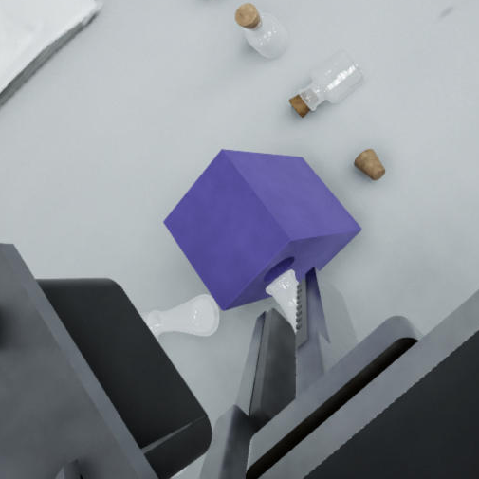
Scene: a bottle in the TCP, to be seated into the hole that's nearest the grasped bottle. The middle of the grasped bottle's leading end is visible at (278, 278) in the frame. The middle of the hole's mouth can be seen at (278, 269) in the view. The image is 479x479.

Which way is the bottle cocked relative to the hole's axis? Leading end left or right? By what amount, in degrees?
0°

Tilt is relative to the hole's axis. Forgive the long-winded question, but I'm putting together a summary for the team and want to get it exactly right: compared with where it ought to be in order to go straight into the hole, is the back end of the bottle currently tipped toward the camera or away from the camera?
Away

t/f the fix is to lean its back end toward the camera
true

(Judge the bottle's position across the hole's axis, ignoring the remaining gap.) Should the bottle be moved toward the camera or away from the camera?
away from the camera

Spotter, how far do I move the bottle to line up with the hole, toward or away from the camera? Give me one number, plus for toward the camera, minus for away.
-3.4 mm
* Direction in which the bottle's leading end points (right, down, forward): [-0.60, -0.76, 0.26]
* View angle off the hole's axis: 75°
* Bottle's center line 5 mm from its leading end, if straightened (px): (288, 292)
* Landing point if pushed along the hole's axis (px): (272, 270)
